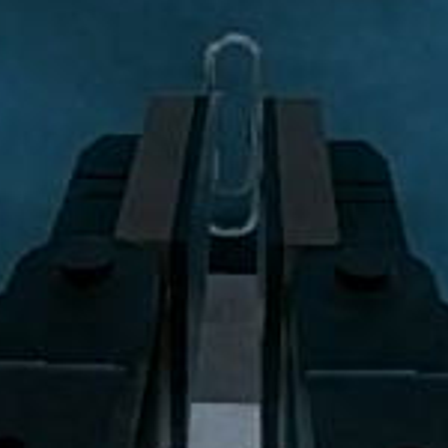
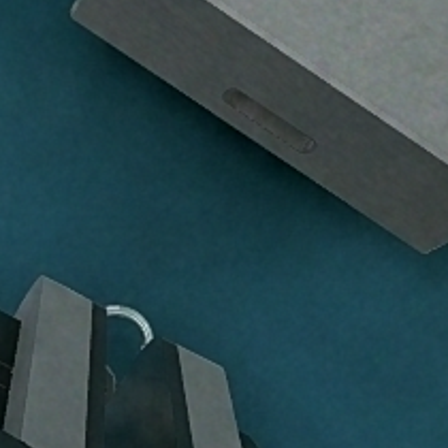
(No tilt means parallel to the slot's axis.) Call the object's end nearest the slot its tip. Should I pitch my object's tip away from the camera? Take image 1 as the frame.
Yes.
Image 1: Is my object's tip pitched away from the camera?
No.
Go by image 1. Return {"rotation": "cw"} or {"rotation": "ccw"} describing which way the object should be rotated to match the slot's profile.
{"rotation": "ccw"}
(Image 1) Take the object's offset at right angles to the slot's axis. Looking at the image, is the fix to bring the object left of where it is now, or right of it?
The fix is to bring it left.
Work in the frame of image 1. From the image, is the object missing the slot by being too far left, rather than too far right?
No
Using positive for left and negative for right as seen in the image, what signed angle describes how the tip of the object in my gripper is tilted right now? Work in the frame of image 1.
-8°
